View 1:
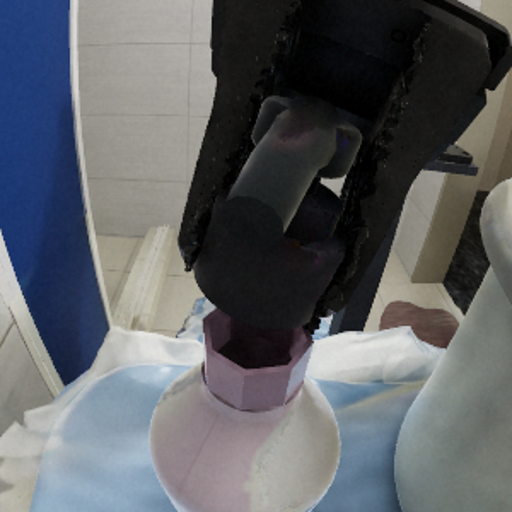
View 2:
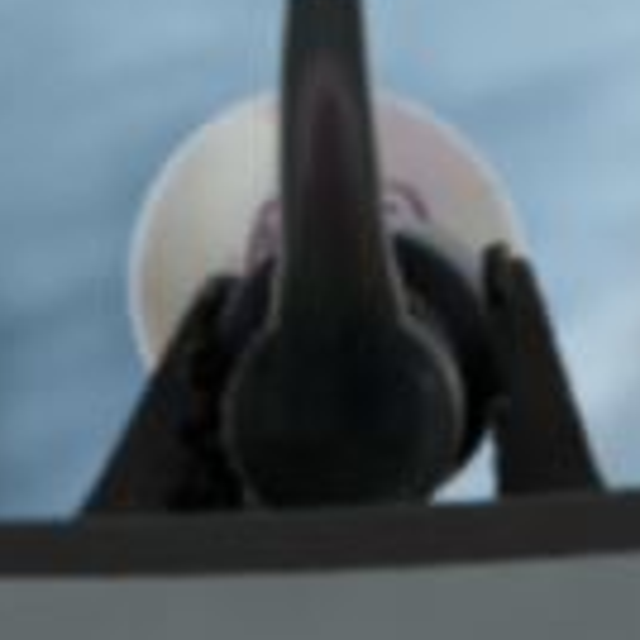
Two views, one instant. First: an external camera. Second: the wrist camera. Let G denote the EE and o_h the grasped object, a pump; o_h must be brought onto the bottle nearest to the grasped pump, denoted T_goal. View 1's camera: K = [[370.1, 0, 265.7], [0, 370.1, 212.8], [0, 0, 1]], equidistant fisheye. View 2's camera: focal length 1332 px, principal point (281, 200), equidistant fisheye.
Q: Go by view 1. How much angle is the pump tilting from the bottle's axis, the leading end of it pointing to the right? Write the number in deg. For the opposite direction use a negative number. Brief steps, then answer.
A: Leading end at (257, 281)
30 mm back along its center line: (305, 163)
If it were straight, that would be at (269, 158)
The difference has a component of 36.2 px to the right
At about 5.17 px/mm, that's 36.2 / 5.17 = 7.0 mm
Its tail end leans asin(7.0 / 30) = 13° that way, so its leading end points to the left
=> -13
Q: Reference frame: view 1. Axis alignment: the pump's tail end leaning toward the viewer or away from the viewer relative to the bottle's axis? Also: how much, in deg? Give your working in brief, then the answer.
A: If it were straight, the pump would be seen about 51° from end-on
It's seen about 55° from end-on
Its tail end leans 55 - 51 = 4° away from the viewer, so its leading end points toward the viewer
=> away, 4 deg
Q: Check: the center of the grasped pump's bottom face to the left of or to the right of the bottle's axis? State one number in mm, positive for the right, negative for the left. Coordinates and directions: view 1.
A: -1.0
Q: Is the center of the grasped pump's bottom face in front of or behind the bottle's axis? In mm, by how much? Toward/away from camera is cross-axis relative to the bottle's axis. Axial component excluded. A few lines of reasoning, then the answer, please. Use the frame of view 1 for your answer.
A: Leading end at (257, 281), bottle at (257, 331)
Gap along the axis ≈ 6.7 mm
Pushed straight on, it lands at (255, 303)
Its miss has a component of 27.9 px away from the viewer
Scale that way ≈ 2.98 px/mm
Offset = 27.9 / 2.98 = 9.4 mm
=> behind, 9.4 mm
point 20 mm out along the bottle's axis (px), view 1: (264, 258)
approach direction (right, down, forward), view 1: [-0.09, 0.88, 0.48]
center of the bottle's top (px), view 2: (346, 270)
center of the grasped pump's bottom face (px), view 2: (378, 346)
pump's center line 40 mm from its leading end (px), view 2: (316, 417)
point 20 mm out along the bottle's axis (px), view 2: (357, 268)
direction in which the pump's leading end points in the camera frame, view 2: [0.20, -0.04, 0.98]
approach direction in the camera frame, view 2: [-0.01, 0.06, 1.00]
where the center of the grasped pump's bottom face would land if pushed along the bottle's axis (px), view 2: (373, 344)
